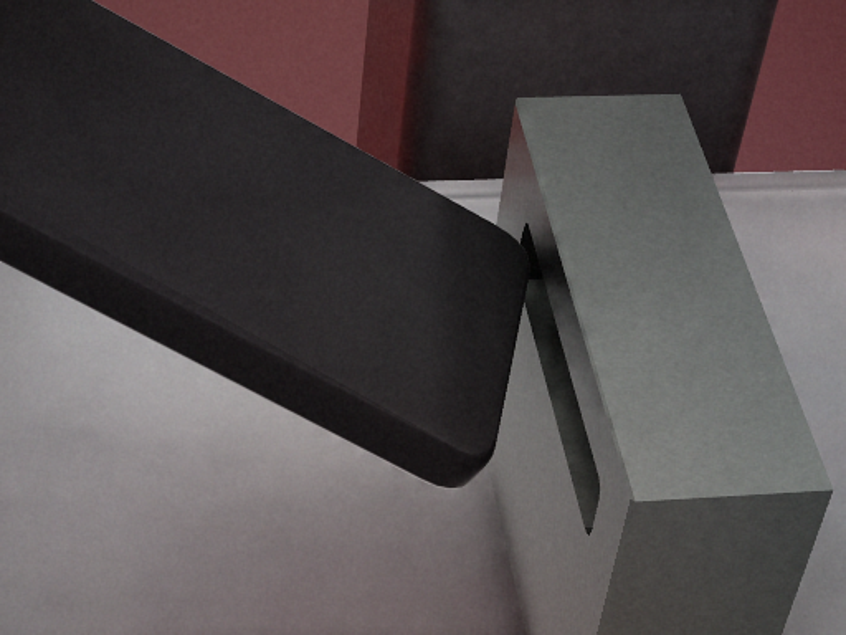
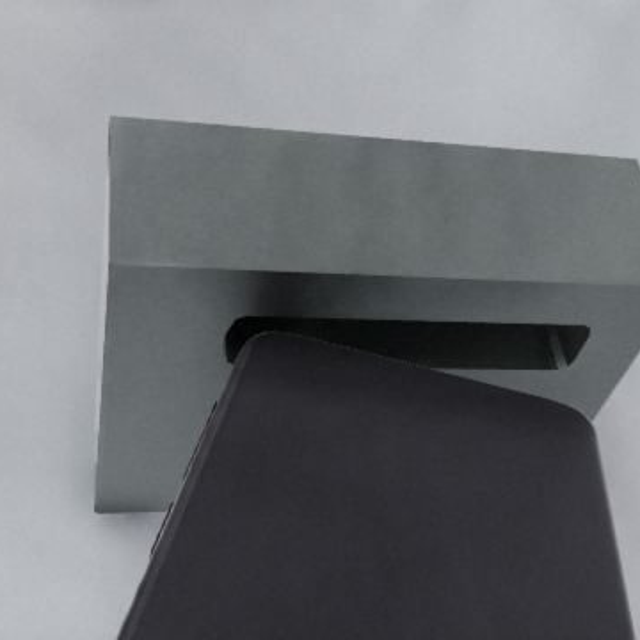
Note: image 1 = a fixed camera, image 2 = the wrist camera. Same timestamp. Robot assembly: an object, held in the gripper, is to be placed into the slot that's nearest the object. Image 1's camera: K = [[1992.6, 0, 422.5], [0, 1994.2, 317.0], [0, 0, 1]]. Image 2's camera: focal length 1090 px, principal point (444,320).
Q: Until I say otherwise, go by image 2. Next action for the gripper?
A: Swing the object's rear end 8° right and 29° farther from the camera, pivoting on its leading end. Then guide it straight in.
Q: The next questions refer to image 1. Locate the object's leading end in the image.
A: (505,368)
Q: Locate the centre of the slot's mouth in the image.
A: (555,370)
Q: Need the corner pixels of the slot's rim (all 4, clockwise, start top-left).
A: (525,213), (601,487), (588,543), (515,270)
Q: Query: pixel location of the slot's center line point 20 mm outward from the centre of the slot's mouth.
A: (463,374)
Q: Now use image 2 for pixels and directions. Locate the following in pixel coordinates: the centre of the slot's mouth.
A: (412,345)
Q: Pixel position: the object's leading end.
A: (419,385)
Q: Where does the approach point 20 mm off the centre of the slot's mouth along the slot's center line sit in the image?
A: (427,423)
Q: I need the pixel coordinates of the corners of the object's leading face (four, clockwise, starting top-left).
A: (272,325), (573,401), (558,441), (263,368)
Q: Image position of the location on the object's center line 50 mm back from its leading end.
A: (405,529)
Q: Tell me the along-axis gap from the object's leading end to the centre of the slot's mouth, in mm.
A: 11 mm
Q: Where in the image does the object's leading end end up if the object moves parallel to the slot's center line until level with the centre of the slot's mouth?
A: (410,343)
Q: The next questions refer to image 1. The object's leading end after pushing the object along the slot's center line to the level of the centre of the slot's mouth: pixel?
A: (555,366)
